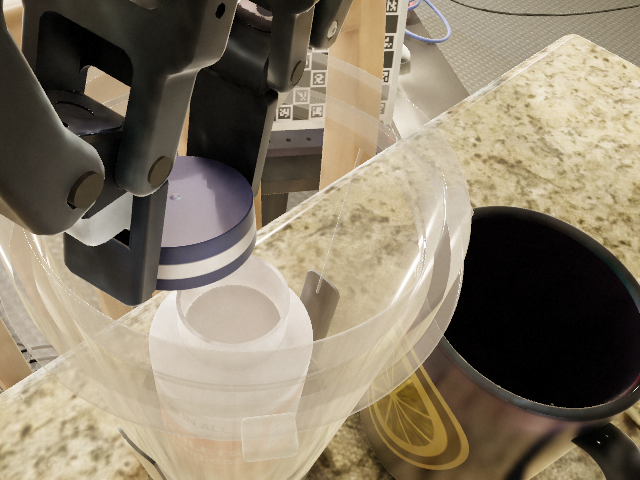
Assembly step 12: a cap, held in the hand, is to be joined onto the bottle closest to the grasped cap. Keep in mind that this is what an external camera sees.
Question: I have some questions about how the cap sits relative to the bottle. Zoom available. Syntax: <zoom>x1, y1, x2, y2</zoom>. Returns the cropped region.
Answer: <zoom>0, 100, 380, 480</zoom>
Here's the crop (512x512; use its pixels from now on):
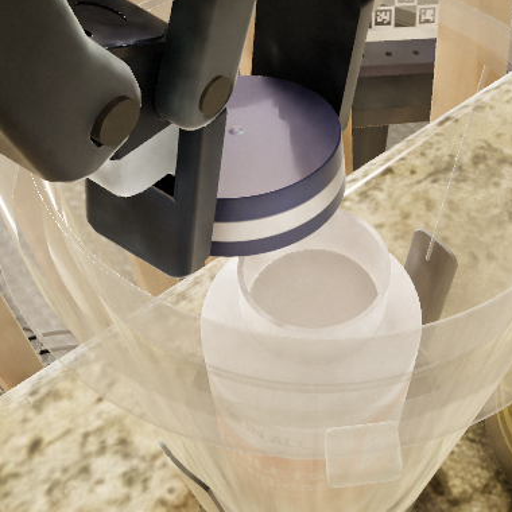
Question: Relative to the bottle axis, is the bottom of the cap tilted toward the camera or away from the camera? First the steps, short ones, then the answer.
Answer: If it were straight, the cap would be seen about 39° from end-on
It's seen about 50° from end-on
Its back end leans 50 - 39 = 11° away from the camera, so its bottom points toward the camera
=> toward
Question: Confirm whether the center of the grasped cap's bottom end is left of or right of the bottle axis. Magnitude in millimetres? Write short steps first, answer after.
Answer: Bottom at (243, 185), bottle at (315, 265)
Gap along the axis ≈ 14.9 mm
Pushed straight on, it lands at (247, 229)
Its miss has a component of 67.0 px left
Scale that way ≈ 4.86 px/mm
Offset = 67.0 / 4.86 = 13.8 mm
=> left, 13.8 mm
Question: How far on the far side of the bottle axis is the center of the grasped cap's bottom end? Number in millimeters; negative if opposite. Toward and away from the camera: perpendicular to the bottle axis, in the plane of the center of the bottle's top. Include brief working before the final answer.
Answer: Bottom at (243, 185), bottle at (315, 265)
Gap along the axis ≈ 14.9 mm
Pushed straight on, it lands at (247, 229)
Its miss has a component of 38.8 px away from the camera
Scale that way ≈ 3.94 px/mm
Offset = 38.8 / 3.94 = 9.8 mm
=> +9.8
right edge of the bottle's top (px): (391, 262)
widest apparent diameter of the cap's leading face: 211 px
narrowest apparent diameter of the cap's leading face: 132 px
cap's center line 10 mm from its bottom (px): (238, 145)
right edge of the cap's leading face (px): (345, 179)
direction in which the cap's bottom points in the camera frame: [-0.06, 0.76, 0.65]
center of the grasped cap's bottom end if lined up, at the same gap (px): (316, 223)
